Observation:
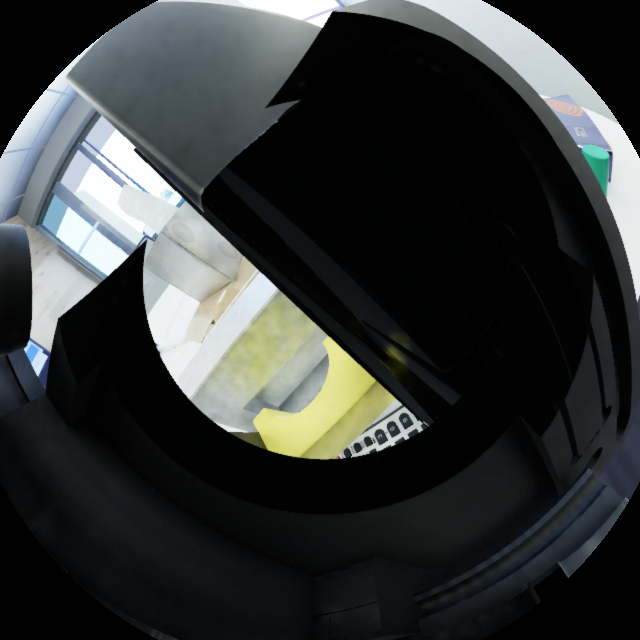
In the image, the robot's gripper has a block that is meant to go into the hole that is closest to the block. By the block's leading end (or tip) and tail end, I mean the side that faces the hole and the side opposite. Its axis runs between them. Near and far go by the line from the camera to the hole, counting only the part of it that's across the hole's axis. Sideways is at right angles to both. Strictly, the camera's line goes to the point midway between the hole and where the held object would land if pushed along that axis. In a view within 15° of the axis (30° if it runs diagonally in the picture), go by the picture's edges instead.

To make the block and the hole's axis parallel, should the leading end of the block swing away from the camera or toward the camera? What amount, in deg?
Away, 5.5°
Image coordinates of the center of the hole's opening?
[305, 375]
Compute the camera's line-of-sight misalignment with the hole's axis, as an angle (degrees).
48.5°
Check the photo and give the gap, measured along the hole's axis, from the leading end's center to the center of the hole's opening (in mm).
6.5 mm
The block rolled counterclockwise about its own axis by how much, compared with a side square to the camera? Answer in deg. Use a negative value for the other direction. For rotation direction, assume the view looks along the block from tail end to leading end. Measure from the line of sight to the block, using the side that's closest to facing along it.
22.3
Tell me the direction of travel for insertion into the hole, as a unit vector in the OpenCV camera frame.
[-0.48, -0.45, 0.75]
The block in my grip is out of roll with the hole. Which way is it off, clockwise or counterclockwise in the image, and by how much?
Counterclockwise, by 4.2°.
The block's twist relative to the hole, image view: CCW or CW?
CCW
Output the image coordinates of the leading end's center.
[311, 383]
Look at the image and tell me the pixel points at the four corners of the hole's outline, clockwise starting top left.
[329, 310], [363, 341], [287, 423], [242, 408]
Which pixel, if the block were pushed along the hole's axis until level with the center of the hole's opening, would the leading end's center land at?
[305, 375]
